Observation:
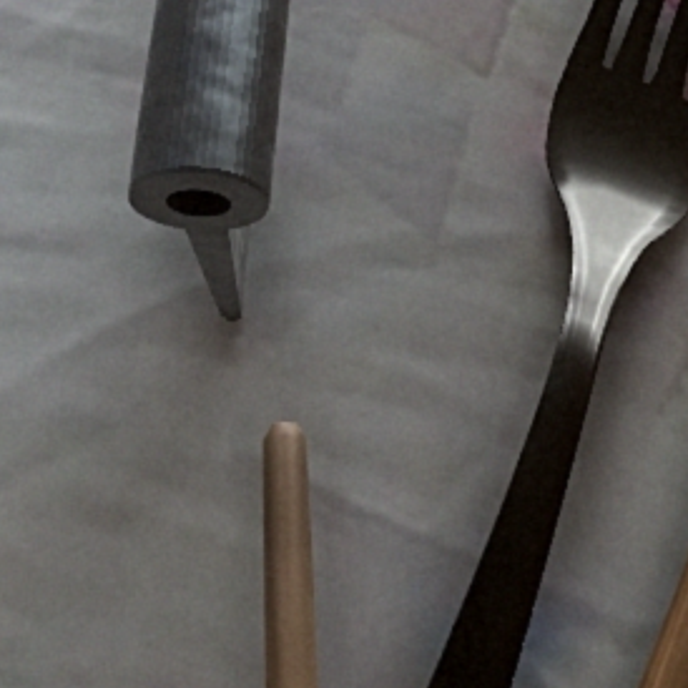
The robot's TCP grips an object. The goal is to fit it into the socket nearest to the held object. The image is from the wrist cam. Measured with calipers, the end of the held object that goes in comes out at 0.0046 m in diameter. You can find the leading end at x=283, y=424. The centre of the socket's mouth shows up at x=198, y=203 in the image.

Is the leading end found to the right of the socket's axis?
Yes
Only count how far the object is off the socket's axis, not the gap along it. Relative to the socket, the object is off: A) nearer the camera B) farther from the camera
A
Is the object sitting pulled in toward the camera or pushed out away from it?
Pulled in toward the camera, 3 mm.
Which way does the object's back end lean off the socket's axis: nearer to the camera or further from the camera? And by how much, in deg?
Further, 1°
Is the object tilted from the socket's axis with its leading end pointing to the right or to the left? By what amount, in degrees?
Left, 6°
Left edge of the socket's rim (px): x=165, y=201
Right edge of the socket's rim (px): x=231, y=205
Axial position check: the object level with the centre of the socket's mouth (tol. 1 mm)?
No
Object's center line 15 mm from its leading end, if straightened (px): x=271, y=589
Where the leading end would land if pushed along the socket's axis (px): x=302, y=196
